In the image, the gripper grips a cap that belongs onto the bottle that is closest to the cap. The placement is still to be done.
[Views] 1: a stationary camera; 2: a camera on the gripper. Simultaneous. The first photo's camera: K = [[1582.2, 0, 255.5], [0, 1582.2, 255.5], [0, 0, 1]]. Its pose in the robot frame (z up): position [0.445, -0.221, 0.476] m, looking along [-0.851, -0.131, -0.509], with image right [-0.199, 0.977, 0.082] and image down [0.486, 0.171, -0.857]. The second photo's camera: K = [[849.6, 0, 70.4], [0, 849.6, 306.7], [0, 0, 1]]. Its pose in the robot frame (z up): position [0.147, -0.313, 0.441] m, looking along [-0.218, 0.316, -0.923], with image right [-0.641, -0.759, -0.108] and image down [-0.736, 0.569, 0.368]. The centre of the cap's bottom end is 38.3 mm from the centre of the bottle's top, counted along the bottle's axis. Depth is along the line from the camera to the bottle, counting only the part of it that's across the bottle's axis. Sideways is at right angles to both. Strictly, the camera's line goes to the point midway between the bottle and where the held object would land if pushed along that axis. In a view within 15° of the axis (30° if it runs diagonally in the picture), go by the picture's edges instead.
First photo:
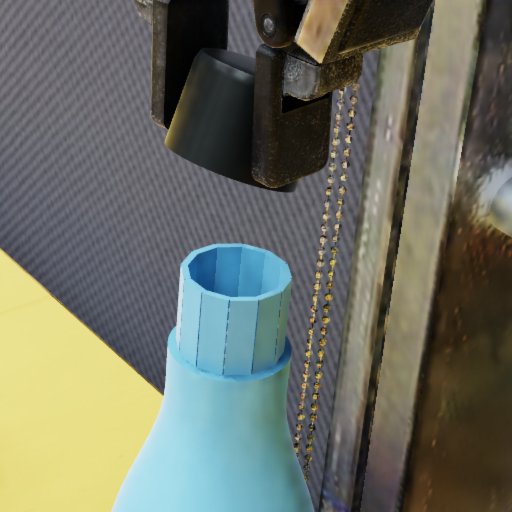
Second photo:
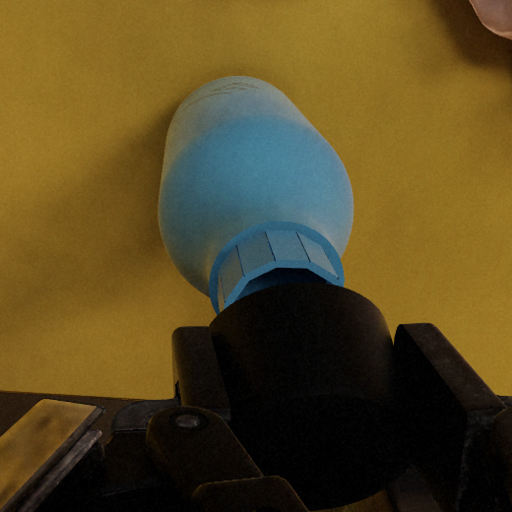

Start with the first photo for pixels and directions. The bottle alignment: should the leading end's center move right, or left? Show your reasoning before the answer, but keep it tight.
Leading end at (230, 166), bottle at (236, 270)
Gap along the axis ≈ 38.3 mm
Pushed straight on, it lands at (220, 287)
Its miss has a component of 14.8 px left
Scale that way ≈ 3.53 px/mm
Offset = 14.8 / 3.53 = 4.2 mm
=> Right

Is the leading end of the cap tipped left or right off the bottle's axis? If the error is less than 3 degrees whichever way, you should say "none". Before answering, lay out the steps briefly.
Leading end at (230, 166)
10 mm back along its center line: (242, 131)
If it were straight, that would be at (233, 132)
The difference has a component of 9.8 px right
At about 3.76 px/mm, that's 9.8 / 3.76 = 2.6 mm
Its tail end leans asin(2.6 / 10) = 15° that way, so its leading end points left
=> Left

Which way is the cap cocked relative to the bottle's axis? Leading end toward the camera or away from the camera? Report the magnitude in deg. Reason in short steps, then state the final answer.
If it were straight, the cap would be seen about 63° from end-on
It's seen about 81° from end-on
Its tail end leans 81 - 63 = 18° away from the camera, so its leading end points toward the camera
=> Toward, 18 degrees

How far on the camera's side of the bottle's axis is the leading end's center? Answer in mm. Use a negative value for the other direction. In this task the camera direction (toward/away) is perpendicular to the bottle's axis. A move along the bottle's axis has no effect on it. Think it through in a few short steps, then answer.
The first photo: leading end at (230, 166), bottle at (236, 270)
The second photo: leading end at (292, 348), bottle at (286, 319)
Let g be the gap along the axis, d the offset away from the first photo's camera, and s the offset to the right in the first photo
s ≈ -4.2 mm
In the first photo it looks 27.9 mm out along the axis: 0.86 g + 0.52 d = 27.9
In the second photo it looks 5.9 mm out along the axis: 0.4 g + 0.81 d + 0.43 s = 5.9
Solving: g = 38.1 mm, d = -9.3 mm
=> 9.3
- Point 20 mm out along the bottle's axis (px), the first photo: (241, 209)
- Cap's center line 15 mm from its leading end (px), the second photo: (303, 407)
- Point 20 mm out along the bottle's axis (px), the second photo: (298, 353)
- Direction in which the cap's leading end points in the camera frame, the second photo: [0.04, -0.70, 0.71]
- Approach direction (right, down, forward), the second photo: [0.11, -0.37, 0.92]
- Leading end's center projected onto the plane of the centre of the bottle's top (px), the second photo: (271, 284)

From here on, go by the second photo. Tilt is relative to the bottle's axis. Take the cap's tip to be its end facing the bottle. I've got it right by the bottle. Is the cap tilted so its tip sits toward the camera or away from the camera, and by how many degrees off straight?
Tip toward the camera, 23°
